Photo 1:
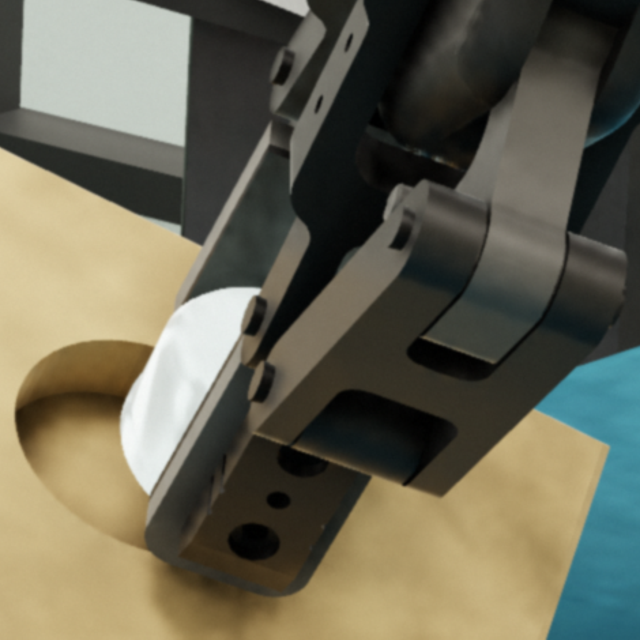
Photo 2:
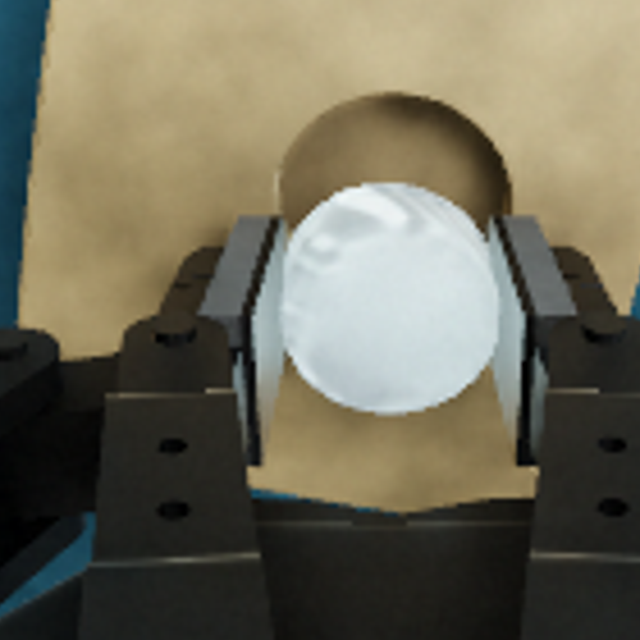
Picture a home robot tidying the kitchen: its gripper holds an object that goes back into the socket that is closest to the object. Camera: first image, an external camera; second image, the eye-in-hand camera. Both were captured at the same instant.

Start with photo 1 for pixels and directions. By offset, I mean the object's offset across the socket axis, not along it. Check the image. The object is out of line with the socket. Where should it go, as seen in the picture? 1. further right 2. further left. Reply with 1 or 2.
2
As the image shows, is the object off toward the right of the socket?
Yes
